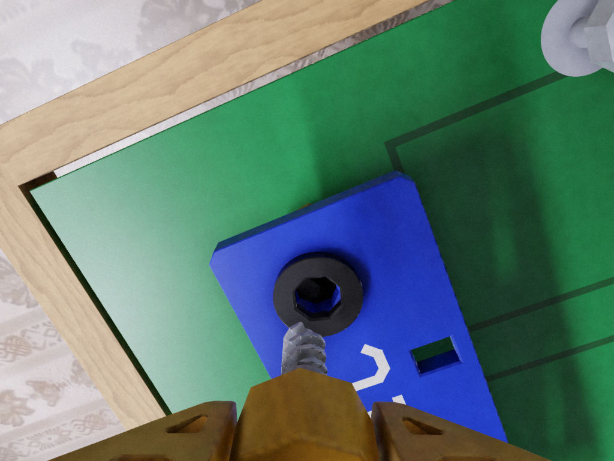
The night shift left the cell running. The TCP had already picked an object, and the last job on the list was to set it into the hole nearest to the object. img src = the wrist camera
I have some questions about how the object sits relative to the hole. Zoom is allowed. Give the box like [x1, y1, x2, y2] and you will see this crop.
[180, 221, 420, 461]
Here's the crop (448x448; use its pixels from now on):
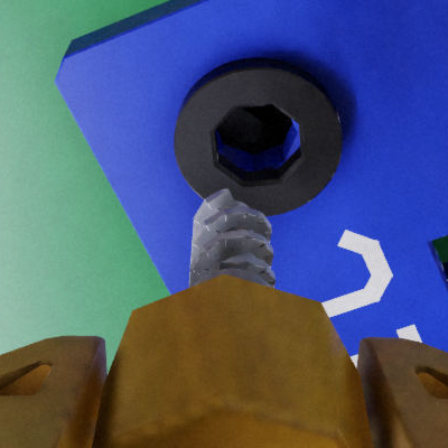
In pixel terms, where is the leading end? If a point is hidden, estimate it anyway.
[231, 218]
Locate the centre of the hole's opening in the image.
[257, 145]
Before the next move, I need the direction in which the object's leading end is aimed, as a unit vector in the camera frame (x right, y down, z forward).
[0.00, -0.35, 0.94]
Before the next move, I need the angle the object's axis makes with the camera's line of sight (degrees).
34
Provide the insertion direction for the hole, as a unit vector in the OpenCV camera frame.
[0.01, -0.34, 0.94]
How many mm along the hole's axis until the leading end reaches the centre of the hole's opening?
11 mm
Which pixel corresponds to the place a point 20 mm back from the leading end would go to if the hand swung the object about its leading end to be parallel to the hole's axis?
[228, 319]
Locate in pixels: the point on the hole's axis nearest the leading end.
[258, 185]
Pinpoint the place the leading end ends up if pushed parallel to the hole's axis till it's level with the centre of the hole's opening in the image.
[233, 175]
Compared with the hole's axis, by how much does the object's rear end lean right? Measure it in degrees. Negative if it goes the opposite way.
1
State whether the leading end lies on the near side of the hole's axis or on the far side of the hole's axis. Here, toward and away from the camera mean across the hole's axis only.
Far side
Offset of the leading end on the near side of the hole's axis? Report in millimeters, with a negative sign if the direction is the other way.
-5
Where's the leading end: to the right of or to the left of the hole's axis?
Left
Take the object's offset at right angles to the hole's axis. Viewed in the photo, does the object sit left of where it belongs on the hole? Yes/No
Yes
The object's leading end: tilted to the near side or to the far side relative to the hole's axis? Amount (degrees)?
1 deg to the near side
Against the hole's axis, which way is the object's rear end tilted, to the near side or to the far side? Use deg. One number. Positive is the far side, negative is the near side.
1
